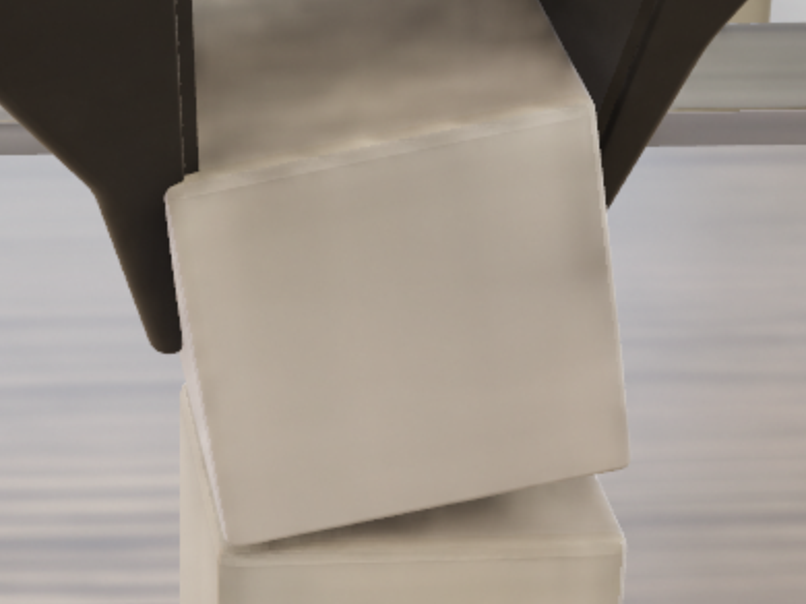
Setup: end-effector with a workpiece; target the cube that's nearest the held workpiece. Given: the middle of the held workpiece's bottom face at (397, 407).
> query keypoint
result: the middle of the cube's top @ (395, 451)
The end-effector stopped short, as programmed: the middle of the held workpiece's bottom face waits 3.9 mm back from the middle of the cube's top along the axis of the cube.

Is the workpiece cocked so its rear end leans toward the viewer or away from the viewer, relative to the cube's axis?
Toward

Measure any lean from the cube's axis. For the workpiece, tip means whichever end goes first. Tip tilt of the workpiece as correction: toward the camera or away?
As correction, the tip should be tilted 5° toward the camera.

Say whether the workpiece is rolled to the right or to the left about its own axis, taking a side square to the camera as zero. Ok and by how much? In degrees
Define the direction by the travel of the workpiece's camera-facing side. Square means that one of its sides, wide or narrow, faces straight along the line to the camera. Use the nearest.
6° right

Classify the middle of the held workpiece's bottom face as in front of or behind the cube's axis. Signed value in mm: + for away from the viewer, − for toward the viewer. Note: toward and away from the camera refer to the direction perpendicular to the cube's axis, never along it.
-1

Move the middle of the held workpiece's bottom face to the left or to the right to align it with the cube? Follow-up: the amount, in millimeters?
0 mm

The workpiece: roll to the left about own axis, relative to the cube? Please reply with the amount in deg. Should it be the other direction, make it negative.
-2

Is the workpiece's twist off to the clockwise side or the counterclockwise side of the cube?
counterclockwise
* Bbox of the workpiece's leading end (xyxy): [176, 277, 638, 551]
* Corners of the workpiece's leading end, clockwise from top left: (176, 348), (550, 277), (638, 472), (227, 551)
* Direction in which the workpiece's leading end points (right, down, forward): [0.14, 0.84, 0.52]
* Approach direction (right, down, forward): [-0.01, 0.89, 0.46]
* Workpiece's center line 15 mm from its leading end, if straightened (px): (404, 218)
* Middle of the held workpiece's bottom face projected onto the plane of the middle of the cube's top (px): (395, 455)
